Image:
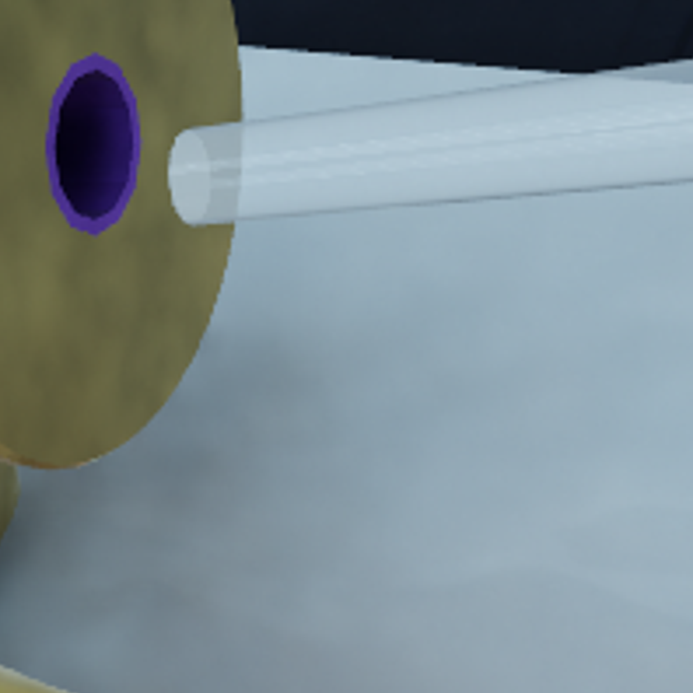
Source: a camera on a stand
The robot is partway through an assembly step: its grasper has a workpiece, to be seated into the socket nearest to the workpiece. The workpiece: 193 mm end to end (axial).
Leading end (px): (190, 177)
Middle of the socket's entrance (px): (95, 145)
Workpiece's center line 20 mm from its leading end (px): (557, 136)
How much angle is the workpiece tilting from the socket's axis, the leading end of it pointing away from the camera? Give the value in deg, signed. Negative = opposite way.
-3
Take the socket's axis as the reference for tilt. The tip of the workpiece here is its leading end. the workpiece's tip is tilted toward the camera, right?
yes
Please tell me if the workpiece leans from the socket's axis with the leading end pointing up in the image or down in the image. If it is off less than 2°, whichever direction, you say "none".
Down
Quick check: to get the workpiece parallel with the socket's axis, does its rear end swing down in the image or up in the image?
Down
